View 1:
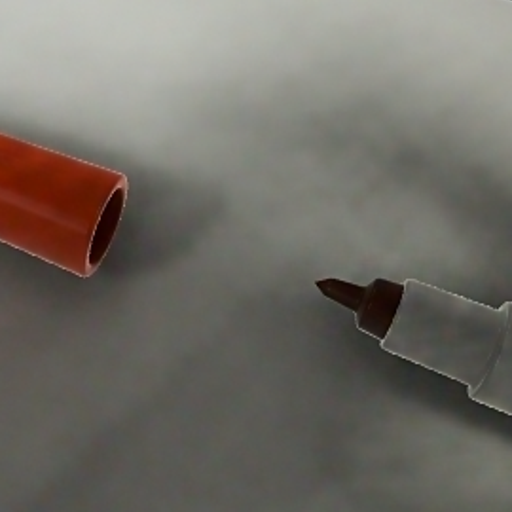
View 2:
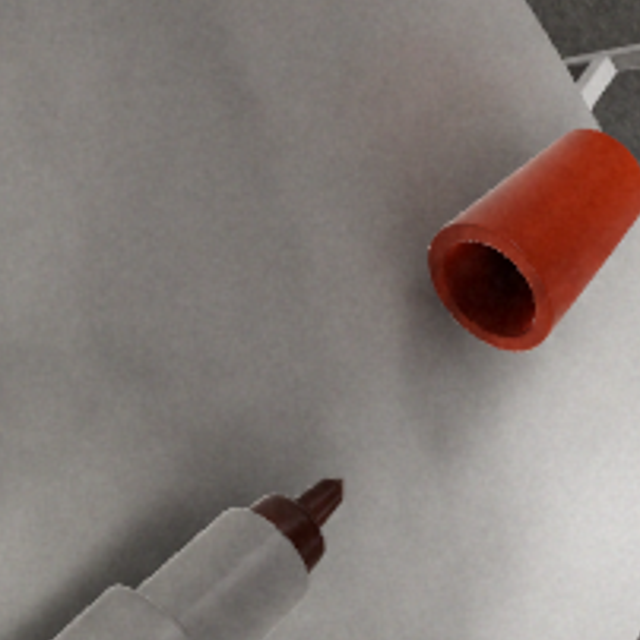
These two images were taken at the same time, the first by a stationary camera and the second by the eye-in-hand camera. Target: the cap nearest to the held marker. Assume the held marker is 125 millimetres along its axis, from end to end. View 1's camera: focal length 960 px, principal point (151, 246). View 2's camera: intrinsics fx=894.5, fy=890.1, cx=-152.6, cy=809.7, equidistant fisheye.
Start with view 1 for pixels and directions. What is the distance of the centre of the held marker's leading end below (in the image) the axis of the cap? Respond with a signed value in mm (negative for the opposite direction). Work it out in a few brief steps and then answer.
Leading end at (314, 281), cap at (106, 227)
Gap along the axis ≈ 31.4 mm
Pushed straight in, it lands at (118, 207)
Its miss has a component of 22.8 px toward the top of the picture
Scale that way ≈ 6.64 px/mm
Offset = 22.8 / 6.64 = 3.4 mm
So: -3.4
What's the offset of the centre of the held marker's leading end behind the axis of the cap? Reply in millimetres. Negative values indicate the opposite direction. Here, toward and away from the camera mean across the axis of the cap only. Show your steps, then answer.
View 1: leading end at (314, 281), cap at (106, 227)
View 2: leading end at (344, 478), cap at (487, 290)
Let g be the gap along the axis, d the offset away from view 1's camera, and s the offset downward in view 1
s ≈ -3.4 mm
In view 1 it looks 31.3 mm out along the axis: 0.98 g + 0.21 d = 31.3
In view 2 it looks 24.1 mm out along the axis: 0.7 g + 0.72 d - 0.03 s = 24.1
Solving: g = 31.3 mm, d = 2.9 mm
So: 2.9
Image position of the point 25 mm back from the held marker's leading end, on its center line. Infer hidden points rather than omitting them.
(480, 346)
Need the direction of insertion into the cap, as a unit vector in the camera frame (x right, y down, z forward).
[-0.92, -0.36, 0.16]
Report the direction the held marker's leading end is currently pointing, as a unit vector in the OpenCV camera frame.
[-0.92, -0.36, 0.16]
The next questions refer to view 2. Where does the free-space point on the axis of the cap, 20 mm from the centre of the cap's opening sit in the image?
(395, 380)
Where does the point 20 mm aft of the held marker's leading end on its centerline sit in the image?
(213, 603)
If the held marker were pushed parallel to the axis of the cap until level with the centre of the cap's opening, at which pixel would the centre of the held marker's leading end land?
(495, 324)
